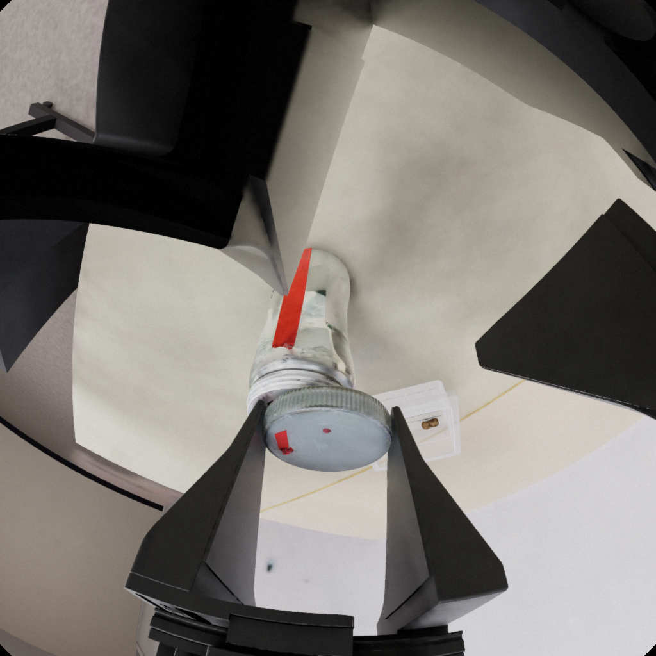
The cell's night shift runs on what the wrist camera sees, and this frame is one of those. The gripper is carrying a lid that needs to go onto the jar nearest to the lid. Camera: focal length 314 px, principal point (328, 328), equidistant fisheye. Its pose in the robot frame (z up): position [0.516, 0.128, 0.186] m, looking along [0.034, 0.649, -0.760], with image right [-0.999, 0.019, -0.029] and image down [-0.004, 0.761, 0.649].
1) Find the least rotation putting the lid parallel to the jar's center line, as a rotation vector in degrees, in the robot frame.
[-1, 0, 0]
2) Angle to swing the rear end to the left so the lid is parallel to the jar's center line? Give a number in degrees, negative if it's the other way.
0
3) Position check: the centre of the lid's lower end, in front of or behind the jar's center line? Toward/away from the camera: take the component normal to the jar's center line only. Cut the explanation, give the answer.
In front
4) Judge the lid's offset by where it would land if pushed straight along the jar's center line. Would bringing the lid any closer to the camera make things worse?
Yes
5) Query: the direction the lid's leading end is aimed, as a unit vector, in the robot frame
[0.00, 0.02, -1.00]
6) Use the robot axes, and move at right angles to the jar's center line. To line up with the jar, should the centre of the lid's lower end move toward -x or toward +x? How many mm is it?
13 mm +x
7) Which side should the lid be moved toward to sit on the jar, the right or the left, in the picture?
left
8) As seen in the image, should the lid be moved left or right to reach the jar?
Left
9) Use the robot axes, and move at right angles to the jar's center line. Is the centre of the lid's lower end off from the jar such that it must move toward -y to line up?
No
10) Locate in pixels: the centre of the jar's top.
(297, 419)
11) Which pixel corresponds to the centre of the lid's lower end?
(327, 424)
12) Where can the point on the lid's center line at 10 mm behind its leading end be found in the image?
(326, 445)
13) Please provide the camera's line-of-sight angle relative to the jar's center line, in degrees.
58
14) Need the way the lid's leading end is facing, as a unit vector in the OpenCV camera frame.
[0.03, -0.63, 0.77]
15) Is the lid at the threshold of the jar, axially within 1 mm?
No
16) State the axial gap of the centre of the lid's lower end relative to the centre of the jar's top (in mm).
3
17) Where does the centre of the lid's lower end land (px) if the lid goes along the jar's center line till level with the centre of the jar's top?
(327, 417)
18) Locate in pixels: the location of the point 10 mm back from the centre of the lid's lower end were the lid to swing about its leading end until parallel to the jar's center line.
(326, 445)
